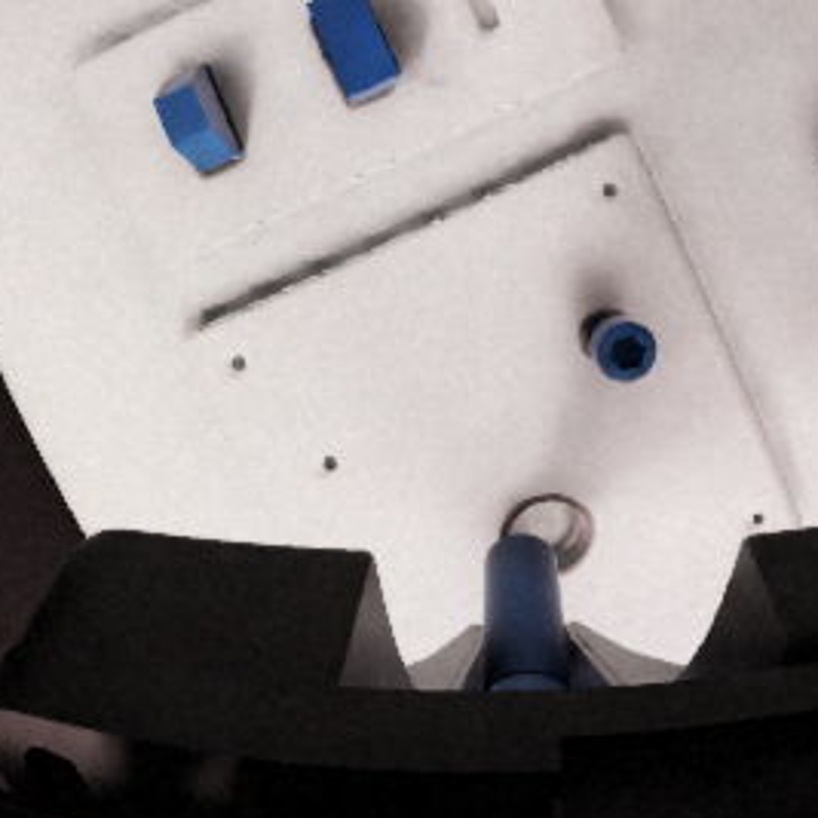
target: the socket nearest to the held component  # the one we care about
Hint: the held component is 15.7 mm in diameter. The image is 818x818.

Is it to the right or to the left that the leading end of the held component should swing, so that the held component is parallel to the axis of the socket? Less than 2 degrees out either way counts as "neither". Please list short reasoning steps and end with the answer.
Leading end at [520, 562]
30 mm back along its center line: [524, 641]
If it were straight, that would be at [544, 627]
The difference has a component of 23.8 px to the left
At about 5.39 px/mm, that's 23.8 / 5.39 = 4.4 mm
Its back end leans asin(4.4 / 30) = 8° that way, so its leading end points to the right
So: left
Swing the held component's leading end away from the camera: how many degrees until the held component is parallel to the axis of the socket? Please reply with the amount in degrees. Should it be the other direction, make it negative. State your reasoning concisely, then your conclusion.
Leading end at [520, 562]
30 mm back along its center line: [524, 641]
If it were straight, that would be at [544, 627]
The difference has a component of 7.5 px further from the camera
At about 4.34 px/mm, that's 7.5 / 4.34 = 1.7 mm
Its back end leans asin(1.7 / 30) = 3° that way, so its leading end points nearer to the camera
So: 3
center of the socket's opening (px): [548, 537]
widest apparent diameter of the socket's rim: 81 px
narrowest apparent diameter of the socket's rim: 70 px
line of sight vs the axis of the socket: 26 degrees
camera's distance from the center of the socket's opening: 20.4 cm
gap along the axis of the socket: 9.8 mm
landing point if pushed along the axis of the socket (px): [514, 544]
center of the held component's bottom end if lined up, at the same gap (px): [556, 554]
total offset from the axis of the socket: 8.0 mm
